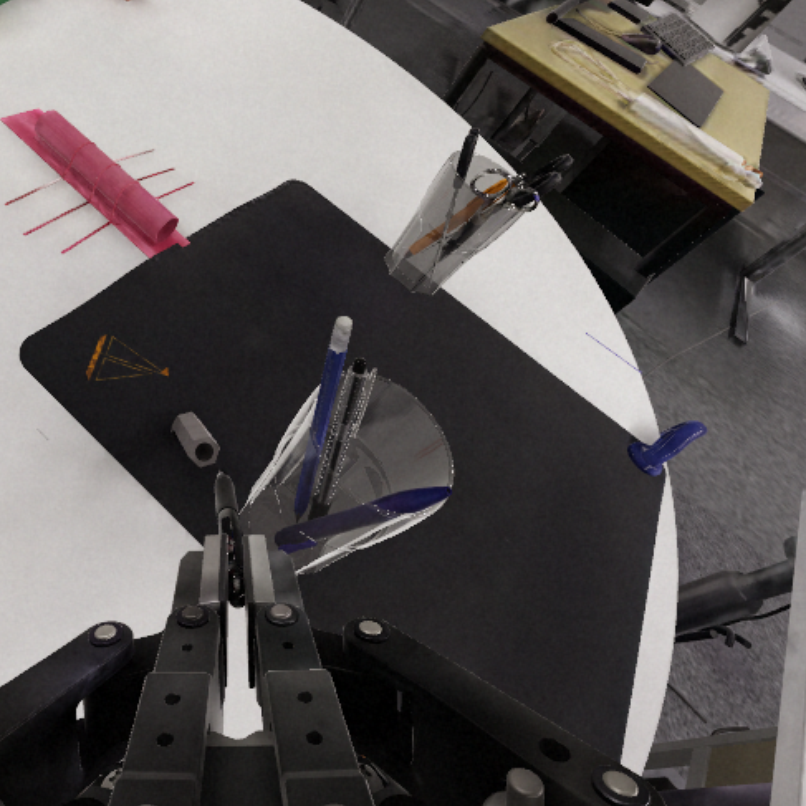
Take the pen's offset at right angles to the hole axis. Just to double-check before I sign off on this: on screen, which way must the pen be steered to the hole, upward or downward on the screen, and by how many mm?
Downward, 2 mm

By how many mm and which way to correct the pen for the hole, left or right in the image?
2 mm left

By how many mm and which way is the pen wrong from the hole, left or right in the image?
2 mm right

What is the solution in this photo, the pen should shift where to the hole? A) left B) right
A

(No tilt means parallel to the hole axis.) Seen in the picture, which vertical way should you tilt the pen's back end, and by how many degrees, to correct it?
Down, 3°

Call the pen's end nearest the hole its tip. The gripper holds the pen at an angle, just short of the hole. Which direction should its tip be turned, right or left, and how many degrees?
Left, 11 degrees
